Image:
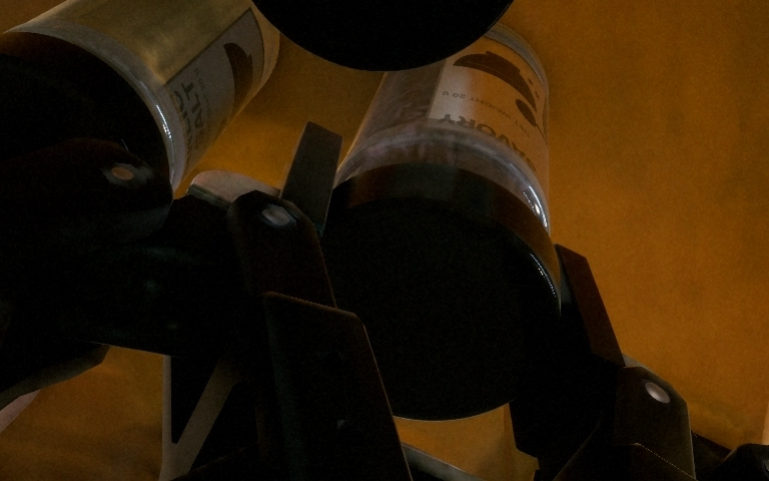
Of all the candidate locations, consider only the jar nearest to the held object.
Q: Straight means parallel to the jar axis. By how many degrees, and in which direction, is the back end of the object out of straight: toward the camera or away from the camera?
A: 2°, away from the camera
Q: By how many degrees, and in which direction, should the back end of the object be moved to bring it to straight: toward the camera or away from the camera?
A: 2°, toward the camera
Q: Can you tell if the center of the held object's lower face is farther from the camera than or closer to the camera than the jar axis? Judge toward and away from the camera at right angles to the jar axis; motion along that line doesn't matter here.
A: Closer
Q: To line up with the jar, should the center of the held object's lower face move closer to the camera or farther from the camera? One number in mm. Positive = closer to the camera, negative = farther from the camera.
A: -1.9
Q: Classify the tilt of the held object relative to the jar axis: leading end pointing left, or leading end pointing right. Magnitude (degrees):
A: 1 degree left
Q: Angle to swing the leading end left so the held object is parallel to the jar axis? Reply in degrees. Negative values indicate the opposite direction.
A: -1
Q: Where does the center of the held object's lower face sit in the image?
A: (425, 278)
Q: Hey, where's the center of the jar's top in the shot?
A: (431, 241)
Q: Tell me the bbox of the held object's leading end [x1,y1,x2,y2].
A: [296, 162, 559, 376]
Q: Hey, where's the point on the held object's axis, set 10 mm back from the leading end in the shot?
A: (418, 314)
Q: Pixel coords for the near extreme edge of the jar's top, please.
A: (455, 137)
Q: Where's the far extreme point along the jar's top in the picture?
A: (411, 330)
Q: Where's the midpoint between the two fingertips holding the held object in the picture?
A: (427, 227)
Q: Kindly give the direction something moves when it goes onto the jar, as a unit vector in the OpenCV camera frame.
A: [0.17, -0.52, 0.84]
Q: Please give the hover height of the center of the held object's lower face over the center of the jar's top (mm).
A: 14.9
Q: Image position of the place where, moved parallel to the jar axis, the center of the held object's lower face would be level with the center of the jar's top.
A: (435, 233)
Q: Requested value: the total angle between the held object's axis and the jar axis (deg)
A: 2
